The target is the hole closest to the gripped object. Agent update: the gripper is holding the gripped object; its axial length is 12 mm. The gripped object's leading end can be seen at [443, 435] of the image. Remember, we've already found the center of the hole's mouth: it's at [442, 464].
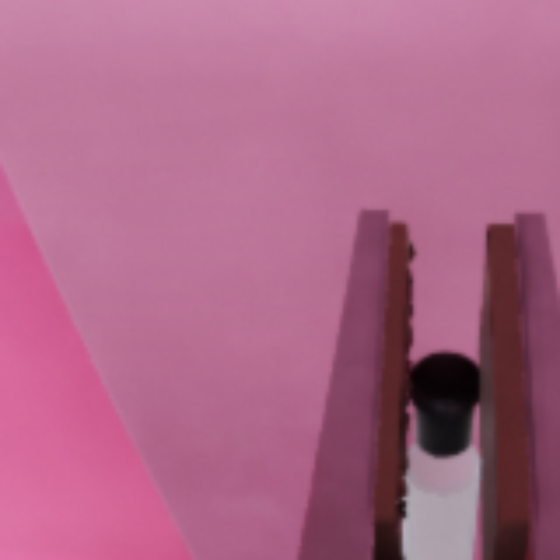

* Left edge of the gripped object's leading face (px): [415, 435]
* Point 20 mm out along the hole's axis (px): [446, 366]
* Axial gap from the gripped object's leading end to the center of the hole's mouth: 2.7 mm
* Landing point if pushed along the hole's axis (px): [443, 448]
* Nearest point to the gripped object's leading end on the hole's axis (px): [442, 452]
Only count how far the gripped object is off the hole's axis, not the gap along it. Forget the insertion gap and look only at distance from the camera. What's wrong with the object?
Too far from the camera.
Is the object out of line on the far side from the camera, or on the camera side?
On the far side from the camera, 2.5 mm.
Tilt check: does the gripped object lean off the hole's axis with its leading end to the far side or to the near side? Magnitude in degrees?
4° to the near side
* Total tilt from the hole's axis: 4°
